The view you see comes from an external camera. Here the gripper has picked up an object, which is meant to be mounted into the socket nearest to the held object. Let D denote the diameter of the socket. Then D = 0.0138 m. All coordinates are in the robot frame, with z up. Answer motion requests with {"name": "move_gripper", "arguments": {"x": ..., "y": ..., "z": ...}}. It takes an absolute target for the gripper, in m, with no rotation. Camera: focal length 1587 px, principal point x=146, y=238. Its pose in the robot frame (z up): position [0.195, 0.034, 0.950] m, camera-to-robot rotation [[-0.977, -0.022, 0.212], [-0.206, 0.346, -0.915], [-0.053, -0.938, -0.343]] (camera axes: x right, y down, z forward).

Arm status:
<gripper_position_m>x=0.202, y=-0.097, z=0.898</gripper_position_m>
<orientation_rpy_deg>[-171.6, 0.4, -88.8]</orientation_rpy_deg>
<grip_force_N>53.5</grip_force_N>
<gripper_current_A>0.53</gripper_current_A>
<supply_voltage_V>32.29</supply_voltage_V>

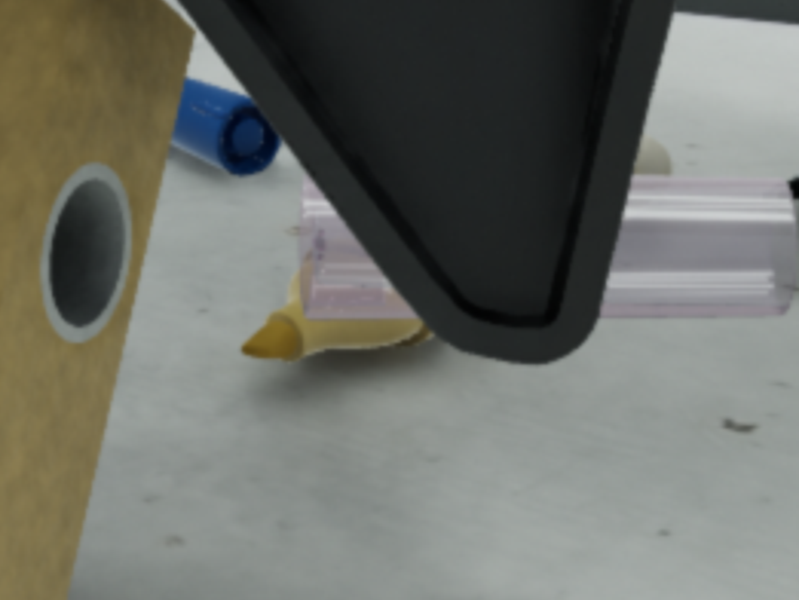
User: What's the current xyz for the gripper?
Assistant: x=0.202, y=-0.097, z=0.898
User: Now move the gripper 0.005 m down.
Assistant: {"name": "move_gripper", "arguments": {"x": 0.202, "y": -0.097, "z": 0.893}}
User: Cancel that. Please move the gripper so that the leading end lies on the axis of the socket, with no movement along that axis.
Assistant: {"name": "move_gripper", "arguments": {"x": 0.203, "y": -0.093, "z": 0.896}}
